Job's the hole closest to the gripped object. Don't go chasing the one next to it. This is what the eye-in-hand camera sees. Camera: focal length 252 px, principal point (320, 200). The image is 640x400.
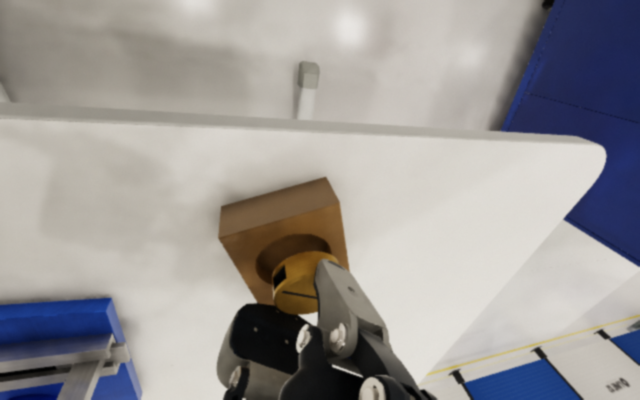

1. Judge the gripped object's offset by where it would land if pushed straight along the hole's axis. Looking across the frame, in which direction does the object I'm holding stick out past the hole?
To the right.

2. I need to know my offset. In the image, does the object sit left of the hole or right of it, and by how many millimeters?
Right of it, 5.1 mm

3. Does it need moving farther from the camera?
No.

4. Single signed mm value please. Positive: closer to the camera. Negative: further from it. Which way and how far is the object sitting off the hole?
-3.5

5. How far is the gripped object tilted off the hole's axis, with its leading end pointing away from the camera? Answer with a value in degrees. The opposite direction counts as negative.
-3.4

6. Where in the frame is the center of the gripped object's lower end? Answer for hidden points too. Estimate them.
(306, 272)

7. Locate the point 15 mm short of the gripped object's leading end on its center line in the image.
(310, 295)

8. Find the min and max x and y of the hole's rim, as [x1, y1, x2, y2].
[255, 233, 331, 286]

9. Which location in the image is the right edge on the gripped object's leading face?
(338, 264)

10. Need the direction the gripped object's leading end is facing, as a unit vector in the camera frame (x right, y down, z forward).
[-0.21, -0.63, 0.75]

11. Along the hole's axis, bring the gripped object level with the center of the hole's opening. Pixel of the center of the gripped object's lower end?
(304, 263)

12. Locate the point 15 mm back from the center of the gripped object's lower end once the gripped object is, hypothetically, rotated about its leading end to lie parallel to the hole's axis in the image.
(311, 294)
